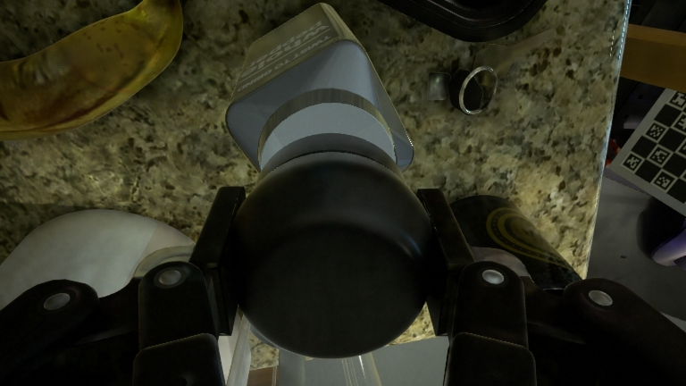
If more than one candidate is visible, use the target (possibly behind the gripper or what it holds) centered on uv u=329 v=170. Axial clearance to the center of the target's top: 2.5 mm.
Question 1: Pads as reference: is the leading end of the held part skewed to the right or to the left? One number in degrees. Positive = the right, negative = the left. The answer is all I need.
0

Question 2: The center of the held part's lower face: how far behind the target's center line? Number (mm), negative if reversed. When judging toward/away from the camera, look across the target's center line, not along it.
10.2

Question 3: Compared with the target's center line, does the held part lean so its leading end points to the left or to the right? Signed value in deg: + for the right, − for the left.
4

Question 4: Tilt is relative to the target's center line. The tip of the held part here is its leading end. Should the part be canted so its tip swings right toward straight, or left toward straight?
Left

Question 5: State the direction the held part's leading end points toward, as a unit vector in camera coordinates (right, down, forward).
[-0.04, -0.48, 0.88]

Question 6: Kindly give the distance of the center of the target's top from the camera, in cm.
13.9 cm

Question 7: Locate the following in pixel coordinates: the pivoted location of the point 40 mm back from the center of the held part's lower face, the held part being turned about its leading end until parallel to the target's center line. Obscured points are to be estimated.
(346, 288)

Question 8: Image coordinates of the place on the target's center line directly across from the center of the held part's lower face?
(330, 173)

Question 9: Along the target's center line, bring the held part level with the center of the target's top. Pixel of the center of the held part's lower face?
(330, 199)

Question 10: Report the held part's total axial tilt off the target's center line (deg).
4 deg
